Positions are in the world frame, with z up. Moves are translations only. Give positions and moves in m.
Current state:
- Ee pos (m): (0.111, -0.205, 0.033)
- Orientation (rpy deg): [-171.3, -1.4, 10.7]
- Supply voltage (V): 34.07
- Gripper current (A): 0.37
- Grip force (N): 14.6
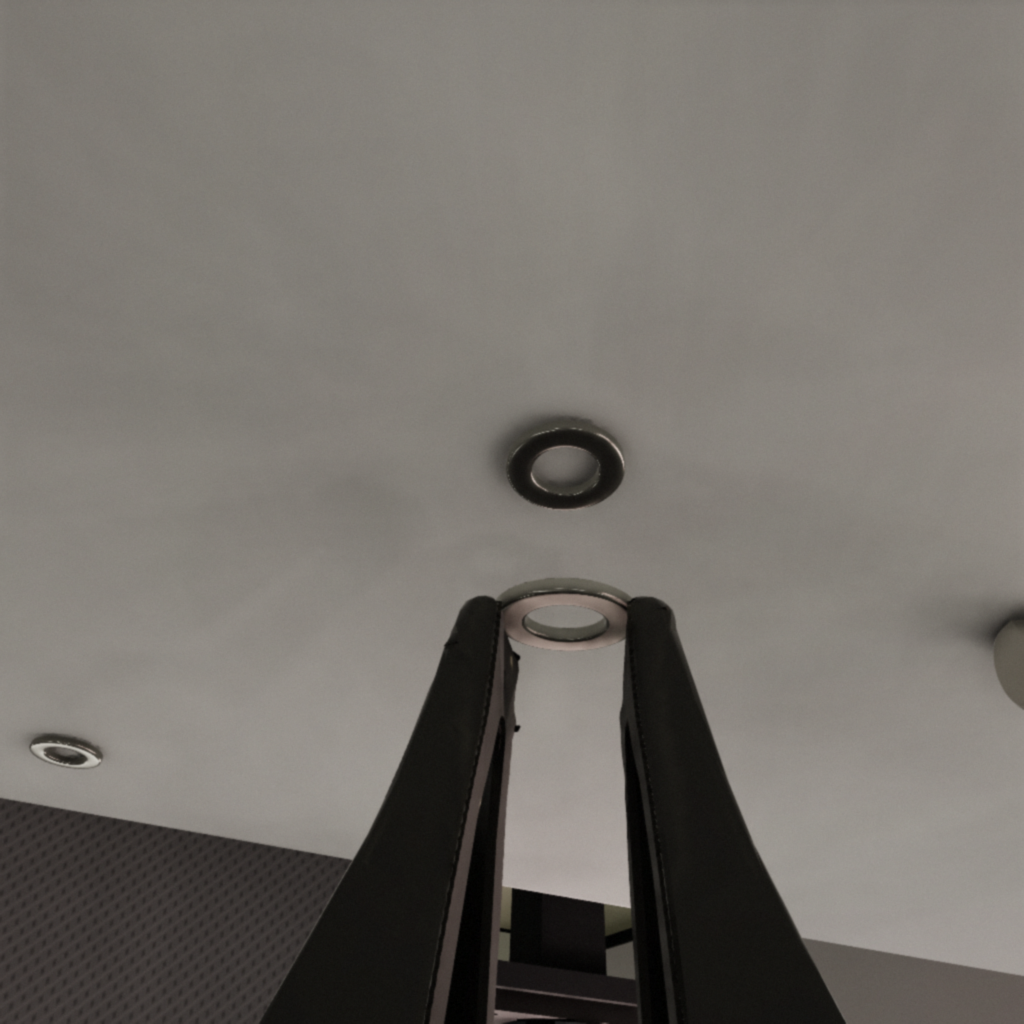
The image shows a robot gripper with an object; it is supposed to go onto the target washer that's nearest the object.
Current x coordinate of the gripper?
0.111
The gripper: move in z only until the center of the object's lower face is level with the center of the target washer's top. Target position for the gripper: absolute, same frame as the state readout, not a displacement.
(0.111, -0.205, 0.004)
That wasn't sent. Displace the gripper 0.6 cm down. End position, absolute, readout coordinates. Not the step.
(0.111, -0.205, 0.027)
